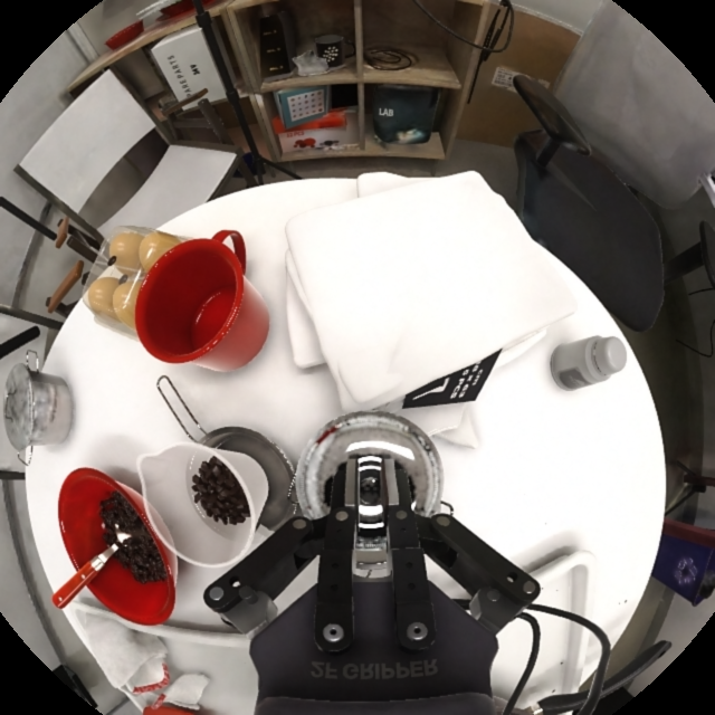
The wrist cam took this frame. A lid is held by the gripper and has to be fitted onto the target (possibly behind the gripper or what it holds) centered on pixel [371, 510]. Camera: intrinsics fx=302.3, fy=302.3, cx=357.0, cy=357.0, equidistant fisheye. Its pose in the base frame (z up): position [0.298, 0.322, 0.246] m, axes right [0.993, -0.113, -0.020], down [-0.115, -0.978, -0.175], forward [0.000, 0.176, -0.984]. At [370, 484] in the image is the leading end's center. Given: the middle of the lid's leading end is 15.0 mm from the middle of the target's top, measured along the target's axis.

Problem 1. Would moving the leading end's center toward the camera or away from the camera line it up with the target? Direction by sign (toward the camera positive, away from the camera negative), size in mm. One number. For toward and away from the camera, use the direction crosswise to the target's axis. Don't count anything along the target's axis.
-23

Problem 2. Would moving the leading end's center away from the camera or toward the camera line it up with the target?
Away

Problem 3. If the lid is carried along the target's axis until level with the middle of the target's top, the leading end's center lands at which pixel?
[369, 479]

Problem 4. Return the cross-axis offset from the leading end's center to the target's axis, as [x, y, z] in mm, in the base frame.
[-1.3, -23.3, 0.0]

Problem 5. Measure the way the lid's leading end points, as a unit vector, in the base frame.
[0.00, -0.01, -1.00]

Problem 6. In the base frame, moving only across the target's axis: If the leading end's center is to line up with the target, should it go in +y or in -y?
-y

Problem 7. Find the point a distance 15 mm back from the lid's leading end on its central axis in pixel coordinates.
[370, 490]

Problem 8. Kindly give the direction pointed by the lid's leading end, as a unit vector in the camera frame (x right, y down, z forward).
[0.02, 0.18, 0.98]

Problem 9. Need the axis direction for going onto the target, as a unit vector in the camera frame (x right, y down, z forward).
[0.02, 0.18, 0.98]

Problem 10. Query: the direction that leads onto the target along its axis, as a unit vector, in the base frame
[0.00, 0.00, -1.00]

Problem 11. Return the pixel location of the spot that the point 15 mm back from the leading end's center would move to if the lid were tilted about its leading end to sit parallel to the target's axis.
[370, 490]

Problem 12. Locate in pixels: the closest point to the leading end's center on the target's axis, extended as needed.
[372, 518]

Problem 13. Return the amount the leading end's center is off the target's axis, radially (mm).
23 mm
